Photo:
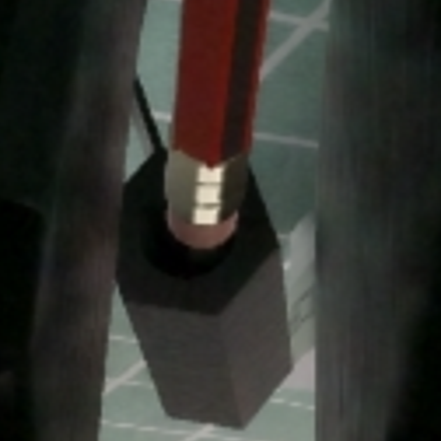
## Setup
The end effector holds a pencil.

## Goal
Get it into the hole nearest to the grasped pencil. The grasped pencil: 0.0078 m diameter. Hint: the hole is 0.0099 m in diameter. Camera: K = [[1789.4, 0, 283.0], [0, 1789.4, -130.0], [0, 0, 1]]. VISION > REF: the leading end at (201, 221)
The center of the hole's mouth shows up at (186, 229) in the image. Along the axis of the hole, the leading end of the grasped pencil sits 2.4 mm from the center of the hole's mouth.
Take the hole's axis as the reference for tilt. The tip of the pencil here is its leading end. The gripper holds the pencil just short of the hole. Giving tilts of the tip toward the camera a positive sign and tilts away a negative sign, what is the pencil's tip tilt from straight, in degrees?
+8°
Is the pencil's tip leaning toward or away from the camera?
It's leaning toward the camera.
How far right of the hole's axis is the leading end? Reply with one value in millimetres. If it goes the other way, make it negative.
+2
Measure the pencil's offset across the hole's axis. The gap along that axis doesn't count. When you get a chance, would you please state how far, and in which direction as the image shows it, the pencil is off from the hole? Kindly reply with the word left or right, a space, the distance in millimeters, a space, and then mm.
right 2 mm
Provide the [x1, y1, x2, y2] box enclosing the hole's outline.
[137, 180, 236, 279]
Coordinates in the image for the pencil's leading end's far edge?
(193, 191)
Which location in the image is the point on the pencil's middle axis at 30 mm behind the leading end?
(218, 54)
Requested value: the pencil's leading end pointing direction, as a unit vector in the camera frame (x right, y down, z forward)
[-0.09, 0.63, 0.77]
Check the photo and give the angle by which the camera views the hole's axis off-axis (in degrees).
19°
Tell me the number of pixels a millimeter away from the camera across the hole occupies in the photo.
9.7
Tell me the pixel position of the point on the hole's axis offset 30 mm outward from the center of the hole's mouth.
(160, 116)
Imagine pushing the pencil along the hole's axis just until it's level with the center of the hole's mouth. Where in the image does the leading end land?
(202, 229)
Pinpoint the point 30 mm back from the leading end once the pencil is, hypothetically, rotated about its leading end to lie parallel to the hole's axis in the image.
(176, 105)
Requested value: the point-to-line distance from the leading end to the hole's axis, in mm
2 mm
